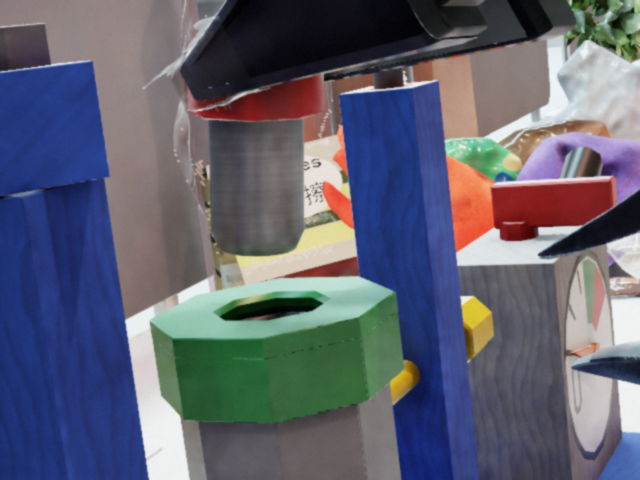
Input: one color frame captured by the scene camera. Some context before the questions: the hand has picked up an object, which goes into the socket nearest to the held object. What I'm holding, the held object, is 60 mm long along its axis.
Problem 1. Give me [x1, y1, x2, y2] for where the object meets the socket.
[110, 20, 420, 330]
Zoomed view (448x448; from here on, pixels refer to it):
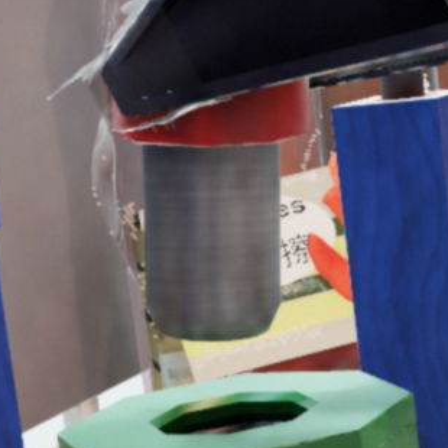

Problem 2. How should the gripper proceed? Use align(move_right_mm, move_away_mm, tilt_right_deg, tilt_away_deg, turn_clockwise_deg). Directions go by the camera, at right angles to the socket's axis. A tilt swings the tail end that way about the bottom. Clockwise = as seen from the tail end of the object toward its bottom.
align(1.5, -1.3, -6, 3, 0)

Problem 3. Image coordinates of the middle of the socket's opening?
[232, 413]

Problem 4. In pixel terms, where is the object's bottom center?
[213, 329]

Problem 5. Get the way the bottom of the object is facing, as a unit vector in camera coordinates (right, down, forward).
[0.00, 0.98, 0.22]

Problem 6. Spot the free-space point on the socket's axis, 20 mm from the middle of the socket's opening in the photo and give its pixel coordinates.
[219, 308]

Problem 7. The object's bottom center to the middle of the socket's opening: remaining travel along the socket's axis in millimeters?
16 mm

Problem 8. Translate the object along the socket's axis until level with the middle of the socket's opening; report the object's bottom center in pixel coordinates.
[224, 413]

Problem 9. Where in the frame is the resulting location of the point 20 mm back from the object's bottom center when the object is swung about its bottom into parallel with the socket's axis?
[199, 222]
